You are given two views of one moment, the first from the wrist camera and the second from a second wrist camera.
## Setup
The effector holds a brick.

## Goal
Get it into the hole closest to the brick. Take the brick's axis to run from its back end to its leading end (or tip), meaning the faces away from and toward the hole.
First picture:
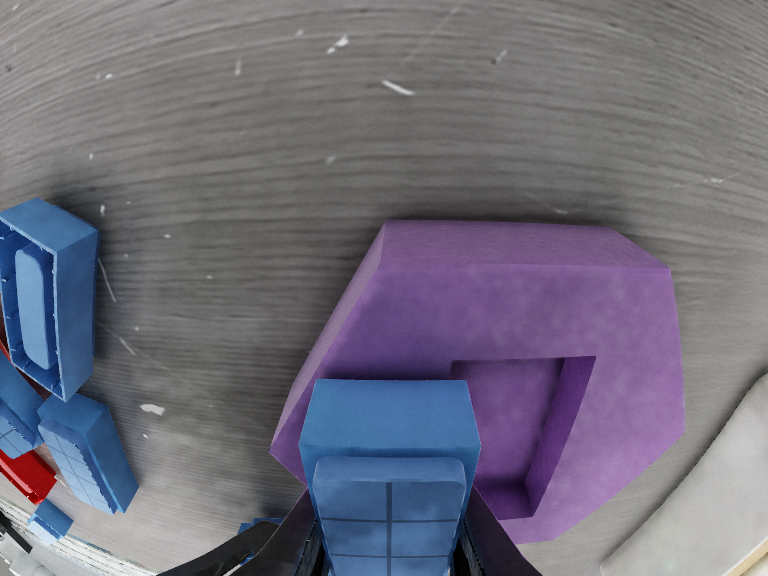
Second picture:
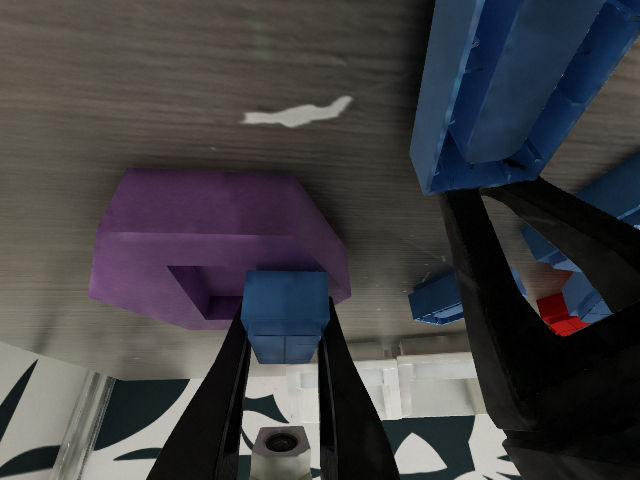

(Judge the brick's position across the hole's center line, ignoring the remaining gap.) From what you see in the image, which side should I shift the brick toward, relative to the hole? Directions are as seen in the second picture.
The left

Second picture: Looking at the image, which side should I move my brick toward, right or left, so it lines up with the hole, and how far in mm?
Left, 29 mm
